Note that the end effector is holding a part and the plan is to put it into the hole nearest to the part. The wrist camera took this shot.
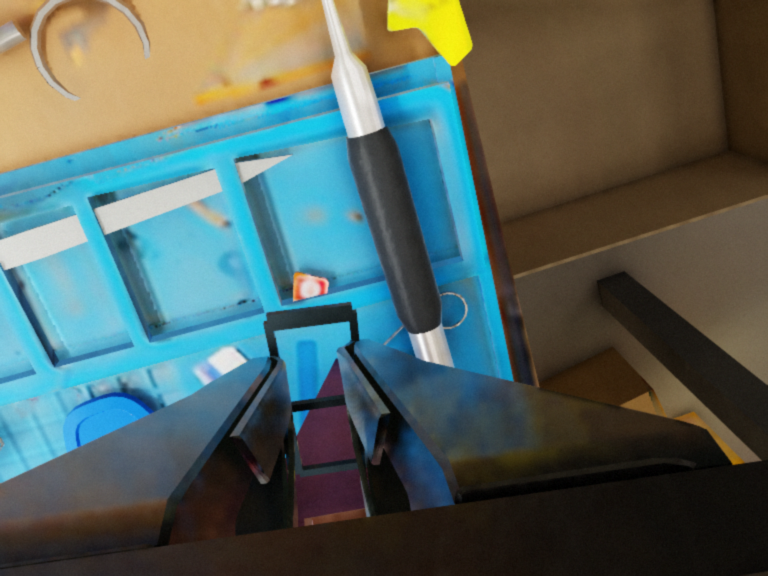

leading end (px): (334, 470)
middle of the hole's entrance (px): (355, 515)
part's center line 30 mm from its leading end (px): (312, 323)
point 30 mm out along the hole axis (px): (332, 373)

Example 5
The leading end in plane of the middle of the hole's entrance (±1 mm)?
no
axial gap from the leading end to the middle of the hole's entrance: 8.1 mm
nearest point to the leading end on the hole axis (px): (349, 479)
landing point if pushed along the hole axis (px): (340, 505)

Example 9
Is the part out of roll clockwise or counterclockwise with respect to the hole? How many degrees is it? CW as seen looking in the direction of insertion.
clockwise, 0.9°

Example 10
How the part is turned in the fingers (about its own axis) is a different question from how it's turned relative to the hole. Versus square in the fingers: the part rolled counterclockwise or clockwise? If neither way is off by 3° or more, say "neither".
neither

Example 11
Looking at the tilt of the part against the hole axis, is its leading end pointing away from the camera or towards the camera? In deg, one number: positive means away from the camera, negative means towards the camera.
-0.4

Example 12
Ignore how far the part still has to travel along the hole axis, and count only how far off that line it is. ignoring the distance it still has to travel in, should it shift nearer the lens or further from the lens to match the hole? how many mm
nearer the lens, 3.7 mm

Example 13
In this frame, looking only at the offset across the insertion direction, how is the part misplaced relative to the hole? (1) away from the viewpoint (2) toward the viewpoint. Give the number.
1

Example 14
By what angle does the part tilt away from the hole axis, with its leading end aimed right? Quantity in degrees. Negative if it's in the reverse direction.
-1.0
